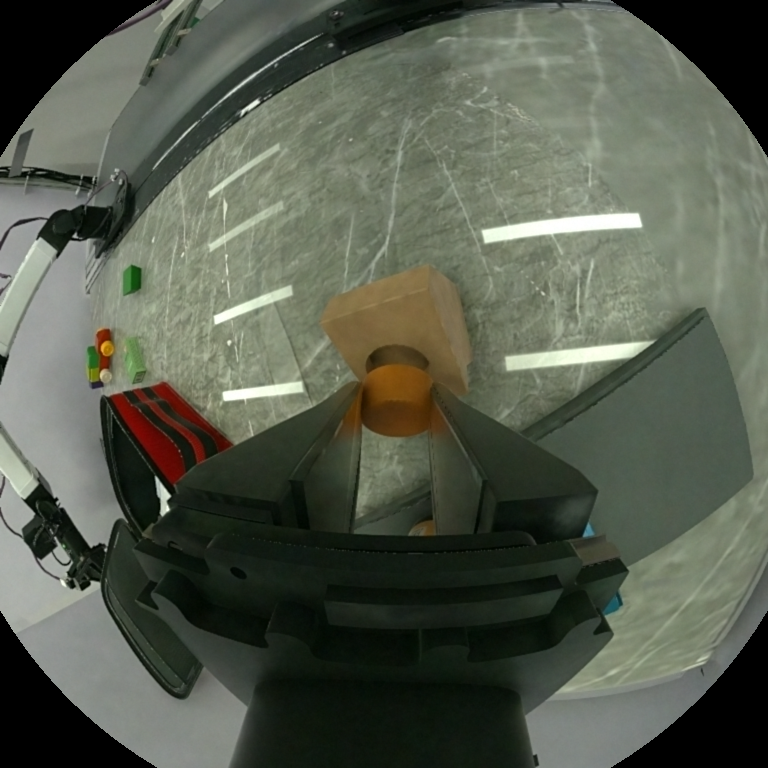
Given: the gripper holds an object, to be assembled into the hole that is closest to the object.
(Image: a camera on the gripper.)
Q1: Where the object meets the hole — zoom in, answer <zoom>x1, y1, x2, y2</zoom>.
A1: <zoom>320, 270, 500, 450</zoom>
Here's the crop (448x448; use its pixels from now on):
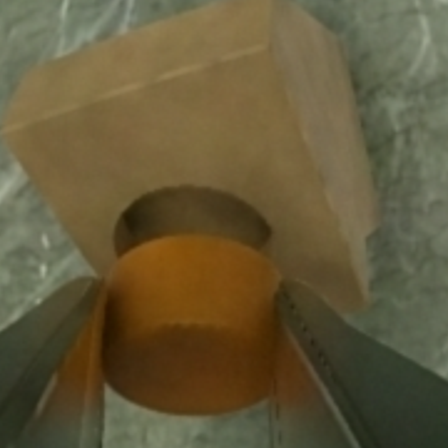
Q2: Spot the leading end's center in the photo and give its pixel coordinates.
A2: (194, 293)
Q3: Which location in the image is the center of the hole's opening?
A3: (193, 248)
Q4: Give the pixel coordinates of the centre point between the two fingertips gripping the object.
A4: (191, 372)
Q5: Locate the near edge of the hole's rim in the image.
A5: (201, 186)
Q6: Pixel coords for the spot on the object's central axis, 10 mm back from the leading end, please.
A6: (193, 346)
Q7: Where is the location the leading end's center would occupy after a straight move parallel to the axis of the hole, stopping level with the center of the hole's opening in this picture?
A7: (203, 224)
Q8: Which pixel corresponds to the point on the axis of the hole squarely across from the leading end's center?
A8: (184, 316)
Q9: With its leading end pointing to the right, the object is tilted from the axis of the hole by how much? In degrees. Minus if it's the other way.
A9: -5
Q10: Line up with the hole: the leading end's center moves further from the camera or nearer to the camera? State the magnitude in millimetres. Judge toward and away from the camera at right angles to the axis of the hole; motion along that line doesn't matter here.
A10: 6 mm further
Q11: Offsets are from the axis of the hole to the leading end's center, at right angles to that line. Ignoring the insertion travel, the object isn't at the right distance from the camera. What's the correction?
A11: Move it farther from the camera.
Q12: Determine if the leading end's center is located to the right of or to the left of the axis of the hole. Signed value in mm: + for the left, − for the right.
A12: -1
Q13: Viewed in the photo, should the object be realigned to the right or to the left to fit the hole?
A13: Left
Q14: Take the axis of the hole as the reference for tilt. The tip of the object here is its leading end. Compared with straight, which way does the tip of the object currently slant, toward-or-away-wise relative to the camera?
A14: Toward the camera
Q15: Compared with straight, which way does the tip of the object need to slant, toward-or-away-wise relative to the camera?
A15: Away from the camera
